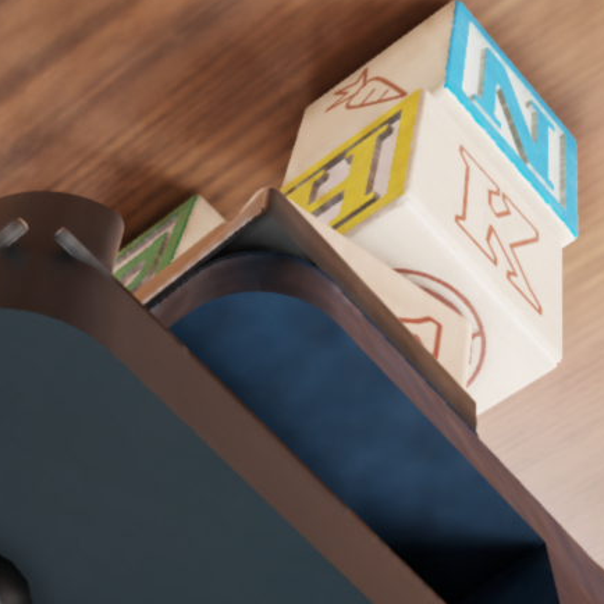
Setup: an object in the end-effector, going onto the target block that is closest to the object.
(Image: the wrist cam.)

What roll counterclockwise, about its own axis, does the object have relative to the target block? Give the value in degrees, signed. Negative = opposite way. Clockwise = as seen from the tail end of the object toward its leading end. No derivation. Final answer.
+13
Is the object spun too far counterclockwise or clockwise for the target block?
Counterclockwise
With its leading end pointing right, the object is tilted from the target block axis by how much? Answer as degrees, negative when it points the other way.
+1
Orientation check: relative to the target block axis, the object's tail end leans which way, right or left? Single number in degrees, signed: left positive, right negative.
+1
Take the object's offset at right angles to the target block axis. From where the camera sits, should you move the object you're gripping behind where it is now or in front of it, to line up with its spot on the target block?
Behind
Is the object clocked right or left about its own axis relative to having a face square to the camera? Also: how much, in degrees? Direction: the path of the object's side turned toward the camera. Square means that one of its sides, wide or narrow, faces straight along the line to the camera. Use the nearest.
right, 22 deg
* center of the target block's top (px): (392, 343)
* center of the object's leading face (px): (300, 337)
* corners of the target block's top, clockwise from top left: (218, 321), (405, 191), (565, 365), (381, 478)
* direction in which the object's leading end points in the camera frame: [0.07, -0.54, 0.84]
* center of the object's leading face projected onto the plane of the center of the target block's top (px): (307, 309)
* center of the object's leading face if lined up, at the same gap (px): (388, 371)
